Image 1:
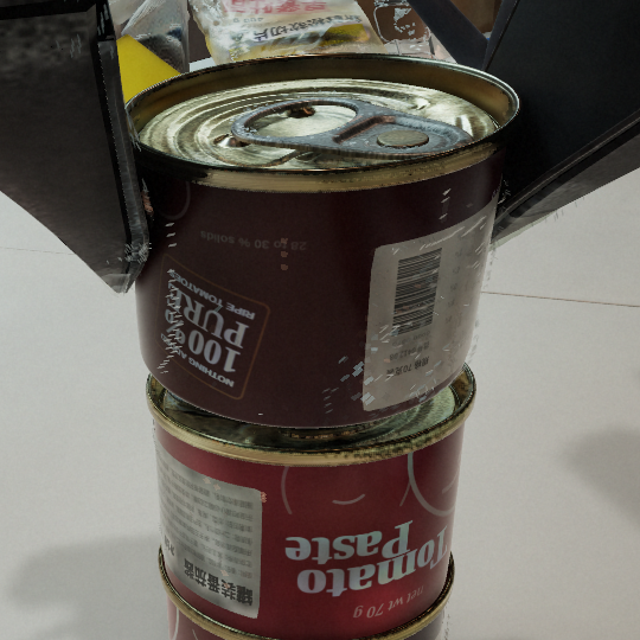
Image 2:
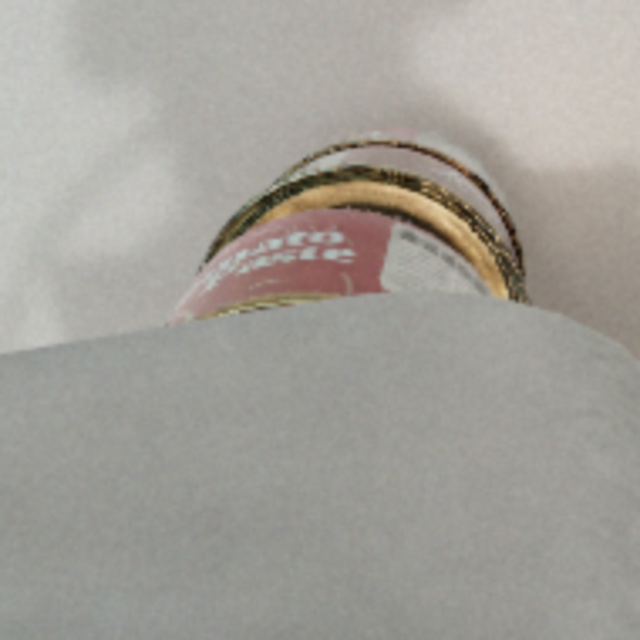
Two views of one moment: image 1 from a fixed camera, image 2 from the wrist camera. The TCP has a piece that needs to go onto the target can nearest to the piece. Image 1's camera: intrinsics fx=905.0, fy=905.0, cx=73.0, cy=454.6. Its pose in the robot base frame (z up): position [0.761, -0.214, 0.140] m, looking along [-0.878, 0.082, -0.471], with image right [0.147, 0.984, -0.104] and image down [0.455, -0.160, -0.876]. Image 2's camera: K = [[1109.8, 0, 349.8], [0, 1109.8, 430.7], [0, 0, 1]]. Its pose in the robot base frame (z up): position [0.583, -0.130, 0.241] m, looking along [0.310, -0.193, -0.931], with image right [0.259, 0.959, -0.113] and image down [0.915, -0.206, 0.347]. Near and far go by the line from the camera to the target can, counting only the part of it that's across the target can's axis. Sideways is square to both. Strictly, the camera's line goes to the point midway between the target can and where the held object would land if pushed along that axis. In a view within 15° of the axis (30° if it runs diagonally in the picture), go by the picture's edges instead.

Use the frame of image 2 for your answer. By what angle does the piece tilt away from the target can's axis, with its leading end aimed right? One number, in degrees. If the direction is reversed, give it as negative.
-4

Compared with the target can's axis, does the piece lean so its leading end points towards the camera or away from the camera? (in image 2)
Towards

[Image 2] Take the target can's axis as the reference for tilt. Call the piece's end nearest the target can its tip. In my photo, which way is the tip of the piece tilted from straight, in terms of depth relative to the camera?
Toward the camera

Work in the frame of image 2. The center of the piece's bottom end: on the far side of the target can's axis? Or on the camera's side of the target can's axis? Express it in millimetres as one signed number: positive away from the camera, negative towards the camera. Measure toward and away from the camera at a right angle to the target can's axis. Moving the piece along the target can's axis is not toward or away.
3

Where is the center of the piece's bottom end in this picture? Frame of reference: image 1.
[300, 345]

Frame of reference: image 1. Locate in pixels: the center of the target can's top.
[304, 374]

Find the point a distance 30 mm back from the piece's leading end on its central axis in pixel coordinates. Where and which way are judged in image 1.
[311, 166]

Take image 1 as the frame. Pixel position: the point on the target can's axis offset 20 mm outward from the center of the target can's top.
[306, 260]

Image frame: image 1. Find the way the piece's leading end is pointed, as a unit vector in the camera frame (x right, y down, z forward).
[0.10, 0.80, 0.59]

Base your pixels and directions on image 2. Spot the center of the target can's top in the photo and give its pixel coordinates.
[357, 342]

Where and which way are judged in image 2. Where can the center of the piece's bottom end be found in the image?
[346, 372]

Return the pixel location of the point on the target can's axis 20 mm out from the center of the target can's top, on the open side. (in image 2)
[342, 382]

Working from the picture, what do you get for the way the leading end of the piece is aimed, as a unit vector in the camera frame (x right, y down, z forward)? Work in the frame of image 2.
[0.09, -0.48, 0.87]

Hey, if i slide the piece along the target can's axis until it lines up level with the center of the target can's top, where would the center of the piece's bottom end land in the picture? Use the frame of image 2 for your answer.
[351, 360]

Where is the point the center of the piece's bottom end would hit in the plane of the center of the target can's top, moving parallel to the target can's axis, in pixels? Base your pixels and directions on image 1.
[300, 382]

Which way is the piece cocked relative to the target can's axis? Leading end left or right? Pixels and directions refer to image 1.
Left

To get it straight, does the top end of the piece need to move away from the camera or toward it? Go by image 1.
Away

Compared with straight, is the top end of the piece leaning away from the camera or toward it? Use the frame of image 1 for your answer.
Toward
